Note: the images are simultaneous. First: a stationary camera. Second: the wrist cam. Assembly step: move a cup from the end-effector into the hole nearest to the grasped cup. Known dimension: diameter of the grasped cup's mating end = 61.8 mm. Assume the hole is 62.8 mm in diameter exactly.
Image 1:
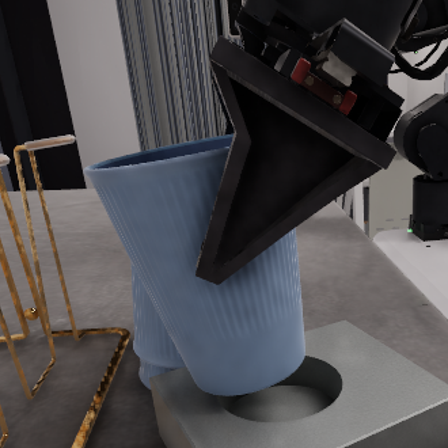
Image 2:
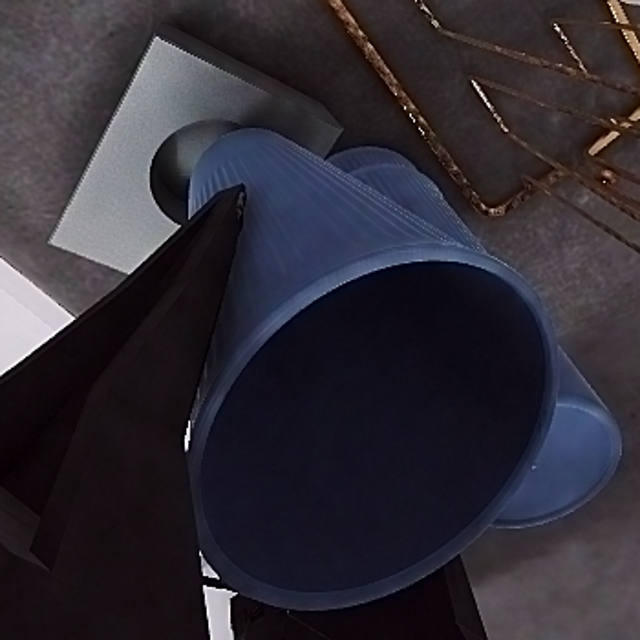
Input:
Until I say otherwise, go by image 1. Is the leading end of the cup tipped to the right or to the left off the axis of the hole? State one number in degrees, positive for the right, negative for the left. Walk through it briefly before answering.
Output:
Leading end at (251, 364)
50 mm back along its center line: (224, 273)
If it were straight, that would be at (242, 271)
The difference has a component of 18.3 px to the left
At about 2.19 px/mm, that's 18.3 / 2.19 = 8.4 mm
Its back end leans asin(8.4 / 50) = 10° that way, so its leading end points to the right
Answer: 10
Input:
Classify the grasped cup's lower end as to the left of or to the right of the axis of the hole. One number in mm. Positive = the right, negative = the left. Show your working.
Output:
Leading end at (251, 364), hole at (280, 384)
Gap along the axis ≈ 7.9 mm
Pushed straight in, it lands at (252, 378)
Its miss has a component of 27.2 px to the left
Scale that way ≈ 2.0 px/mm
Offset = 27.2 / 2.0 = 13.6 mm
Answer: -13.6
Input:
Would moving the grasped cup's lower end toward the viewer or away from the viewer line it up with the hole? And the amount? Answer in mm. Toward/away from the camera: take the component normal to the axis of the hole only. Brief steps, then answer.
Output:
Image 1: leading end at (251, 364), hole at (280, 384)
Image 2: leading end at (247, 183), hole at (213, 178)
Let g be the gap along the axis, d the offset away from image 1's camera, and s the offset to the right in image 1
s ≈ -13.6 mm
In image 1 it looks 11.1 mm out along the axis: 0.85 g + 0.53 d + 0.02 s = 11.1
In image 2 it looks 16.2 mm across the axis (right is positive): 0.56 d - 0.83 s = 16.2
Solving: g = 7.9 mm, d = 8.8 mm
Answer: 8.8 mm toward
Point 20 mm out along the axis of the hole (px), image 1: (278, 349)
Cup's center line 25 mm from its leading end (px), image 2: (264, 212)
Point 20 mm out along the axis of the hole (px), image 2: (214, 203)
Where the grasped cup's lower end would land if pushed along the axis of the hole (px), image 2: (245, 174)
